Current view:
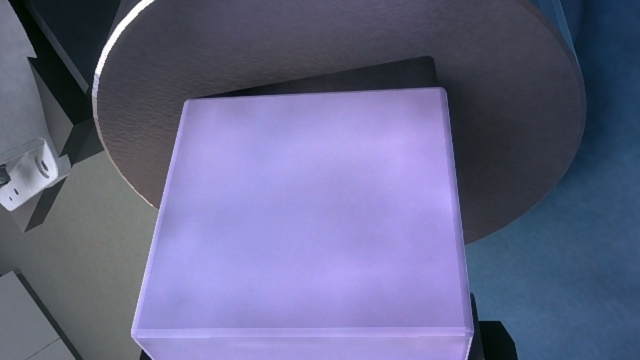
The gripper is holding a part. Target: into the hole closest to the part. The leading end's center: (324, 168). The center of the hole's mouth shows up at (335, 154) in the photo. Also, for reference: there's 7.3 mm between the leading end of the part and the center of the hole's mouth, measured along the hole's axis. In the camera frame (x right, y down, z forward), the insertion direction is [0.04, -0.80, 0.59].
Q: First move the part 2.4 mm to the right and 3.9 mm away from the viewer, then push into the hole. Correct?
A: Not yet. Twist the part 10 deg anticlockwise, as seen from its back end. Then make that move, and push it straight in.
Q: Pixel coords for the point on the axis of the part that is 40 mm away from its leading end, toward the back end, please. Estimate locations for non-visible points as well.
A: (316, 336)
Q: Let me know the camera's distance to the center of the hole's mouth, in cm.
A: 14.8 cm
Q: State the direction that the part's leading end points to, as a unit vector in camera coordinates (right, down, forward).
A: [0.04, -0.80, 0.60]
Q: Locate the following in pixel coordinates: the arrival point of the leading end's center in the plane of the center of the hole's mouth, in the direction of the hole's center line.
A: (325, 143)
